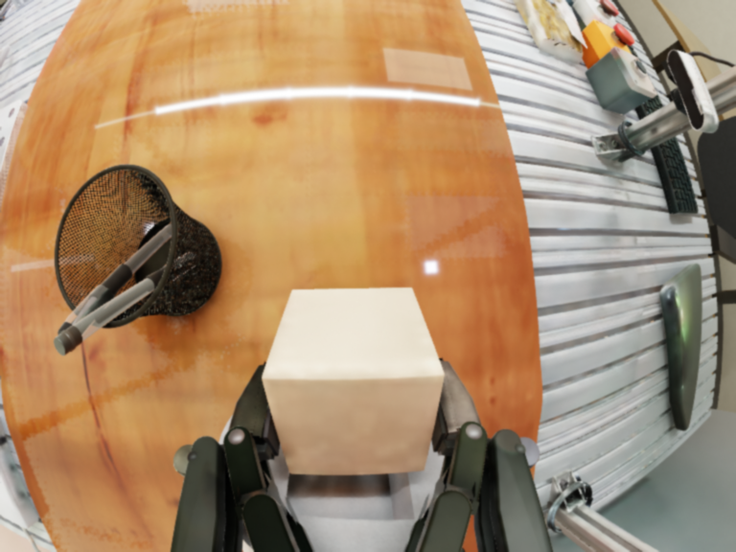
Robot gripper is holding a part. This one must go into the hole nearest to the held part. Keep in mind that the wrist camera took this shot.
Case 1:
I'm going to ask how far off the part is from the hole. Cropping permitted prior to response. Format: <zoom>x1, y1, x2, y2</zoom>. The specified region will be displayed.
<zoom>180, 252, 480, 552</zoom>
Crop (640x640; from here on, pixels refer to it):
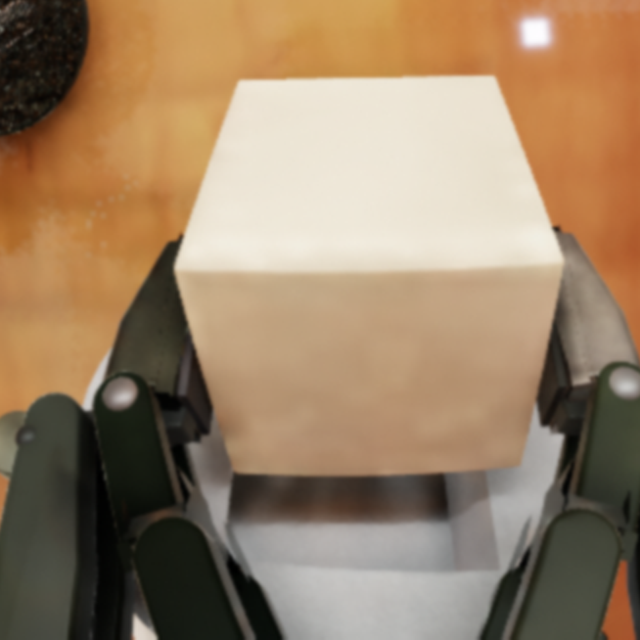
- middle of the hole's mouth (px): (362, 446)
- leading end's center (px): (374, 362)
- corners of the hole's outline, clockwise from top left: (249, 329), (466, 353), (500, 570), (222, 557)
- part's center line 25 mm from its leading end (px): (371, 286)
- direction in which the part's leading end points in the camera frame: [0.00, 0.91, 0.41]
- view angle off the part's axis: 40 deg
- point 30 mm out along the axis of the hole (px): (388, 378)
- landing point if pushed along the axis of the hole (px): (360, 404)
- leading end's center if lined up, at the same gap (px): (377, 407)

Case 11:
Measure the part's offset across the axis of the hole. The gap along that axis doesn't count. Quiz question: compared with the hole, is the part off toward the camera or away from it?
Away from it

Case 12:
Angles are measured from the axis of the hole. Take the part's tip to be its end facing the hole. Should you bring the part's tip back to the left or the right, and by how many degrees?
The left, 13°

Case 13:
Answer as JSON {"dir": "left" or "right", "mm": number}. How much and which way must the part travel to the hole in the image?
{"dir": "right", "mm": 4.1}
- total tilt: 13 deg
